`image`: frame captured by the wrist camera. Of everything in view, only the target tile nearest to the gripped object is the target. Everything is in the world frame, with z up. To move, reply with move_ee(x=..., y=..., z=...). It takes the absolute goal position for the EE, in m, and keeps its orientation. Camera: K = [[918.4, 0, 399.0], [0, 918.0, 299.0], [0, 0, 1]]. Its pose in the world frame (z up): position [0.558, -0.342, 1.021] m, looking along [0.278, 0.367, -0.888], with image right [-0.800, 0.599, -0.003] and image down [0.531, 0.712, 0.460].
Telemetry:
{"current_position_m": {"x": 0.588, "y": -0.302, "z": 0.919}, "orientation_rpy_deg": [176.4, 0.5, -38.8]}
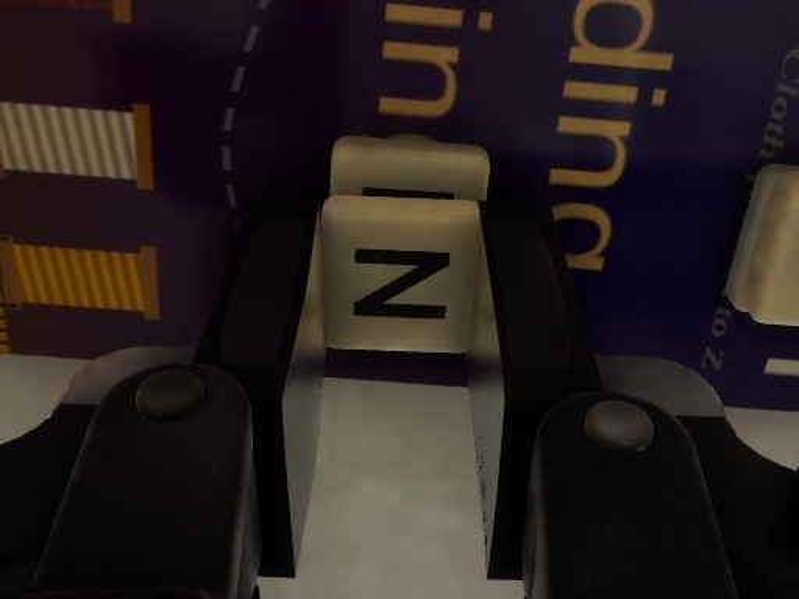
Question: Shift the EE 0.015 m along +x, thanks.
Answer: move_ee(x=0.603, y=-0.302, z=0.919)

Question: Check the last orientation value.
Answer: [176.4, 0.5, -38.8]

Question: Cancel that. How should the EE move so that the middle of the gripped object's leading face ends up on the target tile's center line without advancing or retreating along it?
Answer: move_ee(x=0.585, y=-0.305, z=0.919)
